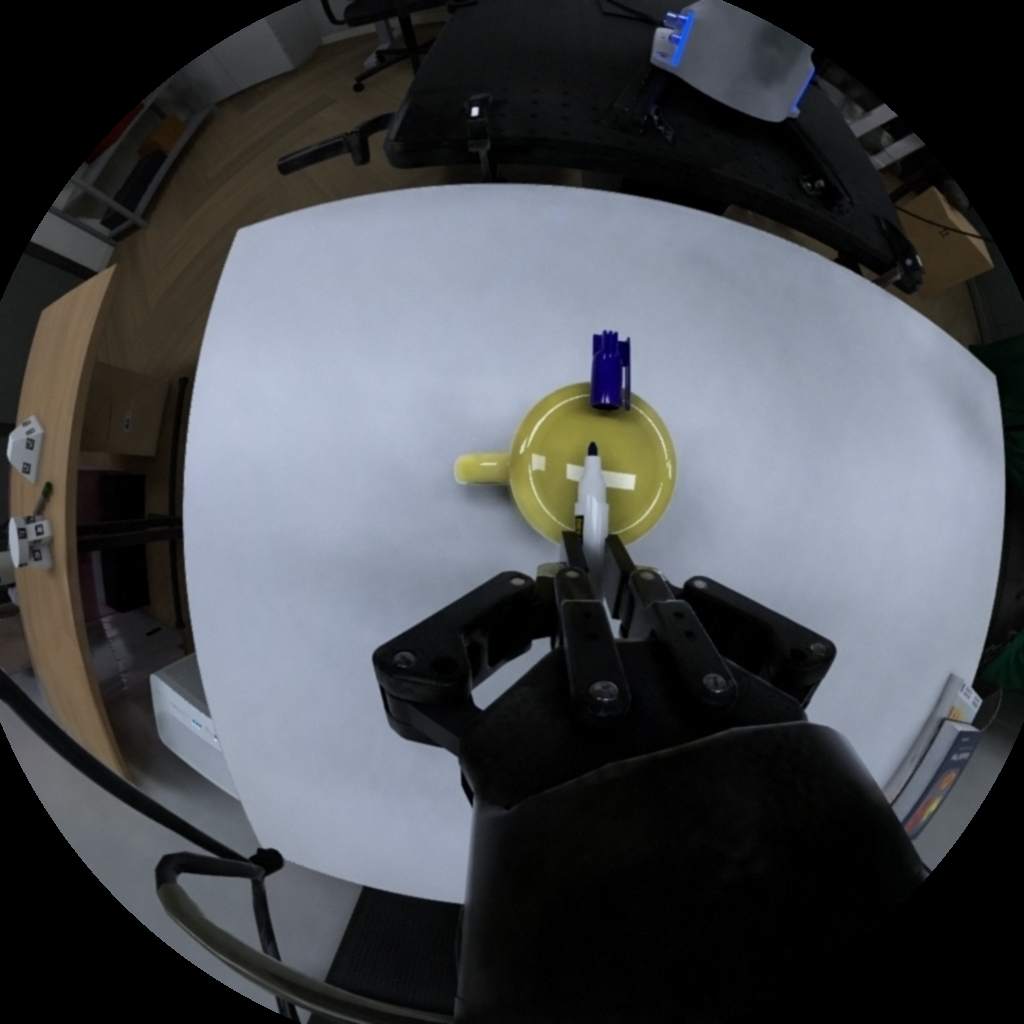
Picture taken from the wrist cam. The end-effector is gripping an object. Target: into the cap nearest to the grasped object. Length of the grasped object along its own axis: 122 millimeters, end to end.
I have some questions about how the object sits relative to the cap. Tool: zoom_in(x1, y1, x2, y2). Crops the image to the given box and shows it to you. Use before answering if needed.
zoom_in(510, 340, 670, 500)
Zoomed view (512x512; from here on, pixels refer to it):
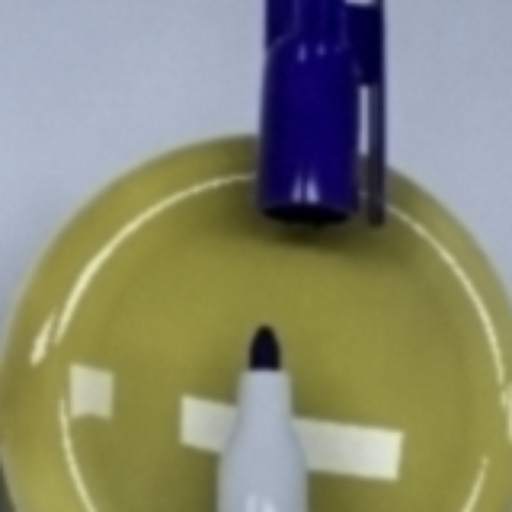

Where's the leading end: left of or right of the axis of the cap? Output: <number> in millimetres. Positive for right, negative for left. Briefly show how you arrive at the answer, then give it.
Leading end at (265, 324), cap at (305, 215)
Gap along the axis ≈ 18.1 mm
Pushed straight in, it lands at (272, 201)
Its miss has a component of 34.5 px left
Scale that way ≈ 6.78 px/mm
Offset = 34.5 / 6.78 = 5.1 mm
Answer: -5.1

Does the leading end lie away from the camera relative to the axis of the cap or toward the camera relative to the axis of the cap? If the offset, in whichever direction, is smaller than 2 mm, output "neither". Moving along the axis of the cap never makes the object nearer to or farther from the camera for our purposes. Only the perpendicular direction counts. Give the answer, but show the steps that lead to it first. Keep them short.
Leading end at (265, 324), cap at (305, 215)
Gap along the axis ≈ 18.1 mm
Pushed straight in, it lands at (272, 201)
Its miss has a component of 11.1 px toward the camera
Scale that way ≈ 1.62 px/mm
Offset = 11.1 / 1.62 = 6.9 mm
Answer: Toward

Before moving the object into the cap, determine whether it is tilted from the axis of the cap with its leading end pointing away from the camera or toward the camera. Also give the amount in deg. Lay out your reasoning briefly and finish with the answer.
If it were straight, the object would be seen about 82° from end-on
It's seen about 75° from end-on
Its tail end leans 82 - 75 = 7° toward the camera, so its leading end points away from the camera
Answer: Away, 7 degrees

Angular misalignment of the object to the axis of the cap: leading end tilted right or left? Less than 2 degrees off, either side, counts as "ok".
Left

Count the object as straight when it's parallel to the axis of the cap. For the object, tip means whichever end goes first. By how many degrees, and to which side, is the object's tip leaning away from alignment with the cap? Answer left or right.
3 degrees, left

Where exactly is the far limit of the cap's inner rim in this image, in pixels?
(304, 225)

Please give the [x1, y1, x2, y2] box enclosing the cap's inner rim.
[262, 204, 349, 225]

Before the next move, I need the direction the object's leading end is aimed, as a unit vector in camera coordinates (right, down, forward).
[0.04, -1.00, 0.06]

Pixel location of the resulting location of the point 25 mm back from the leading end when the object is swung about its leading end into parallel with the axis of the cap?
(252, 499)
